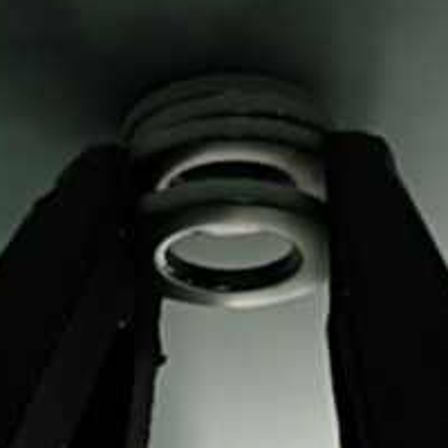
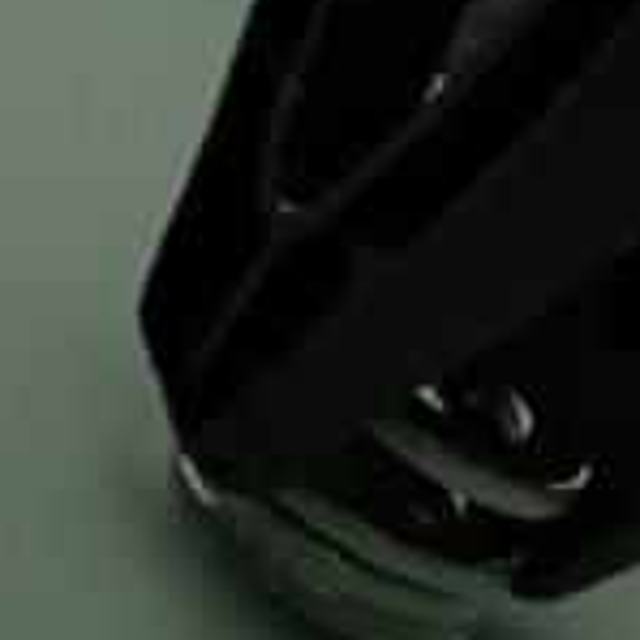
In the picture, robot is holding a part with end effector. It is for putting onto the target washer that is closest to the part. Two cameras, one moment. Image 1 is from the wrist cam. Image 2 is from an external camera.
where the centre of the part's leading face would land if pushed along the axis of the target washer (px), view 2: (382, 463)
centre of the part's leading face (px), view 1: (231, 239)
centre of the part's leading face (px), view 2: (426, 394)

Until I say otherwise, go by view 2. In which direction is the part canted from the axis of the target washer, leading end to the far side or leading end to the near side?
far side

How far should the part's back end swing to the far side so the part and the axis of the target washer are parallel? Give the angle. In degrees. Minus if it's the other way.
3
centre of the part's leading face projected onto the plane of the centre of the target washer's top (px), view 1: (230, 189)
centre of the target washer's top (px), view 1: (230, 192)
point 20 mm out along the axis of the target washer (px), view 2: (575, 153)
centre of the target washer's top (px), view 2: (378, 457)

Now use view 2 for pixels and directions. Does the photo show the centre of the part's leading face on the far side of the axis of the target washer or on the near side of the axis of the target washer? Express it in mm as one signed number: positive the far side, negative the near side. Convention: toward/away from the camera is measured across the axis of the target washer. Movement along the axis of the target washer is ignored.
-0.5
